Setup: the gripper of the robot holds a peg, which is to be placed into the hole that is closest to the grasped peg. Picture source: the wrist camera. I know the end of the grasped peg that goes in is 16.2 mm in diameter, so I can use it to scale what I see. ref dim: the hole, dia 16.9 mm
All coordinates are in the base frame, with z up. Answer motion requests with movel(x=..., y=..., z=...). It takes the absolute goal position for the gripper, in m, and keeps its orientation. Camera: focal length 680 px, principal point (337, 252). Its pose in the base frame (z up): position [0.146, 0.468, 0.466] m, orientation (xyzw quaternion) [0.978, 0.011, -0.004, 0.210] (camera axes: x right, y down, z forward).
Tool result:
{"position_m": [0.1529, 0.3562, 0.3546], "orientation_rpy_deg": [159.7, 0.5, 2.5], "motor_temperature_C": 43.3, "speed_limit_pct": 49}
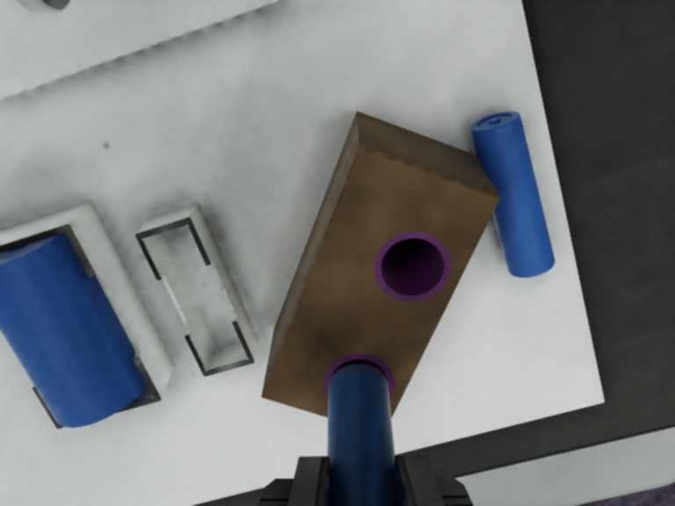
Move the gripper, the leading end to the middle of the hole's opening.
movel(x=0.1536, y=0.3487, z=0.3429)

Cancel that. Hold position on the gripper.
movel(x=0.1529, y=0.3562, z=0.3546)

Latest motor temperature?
43.3 C
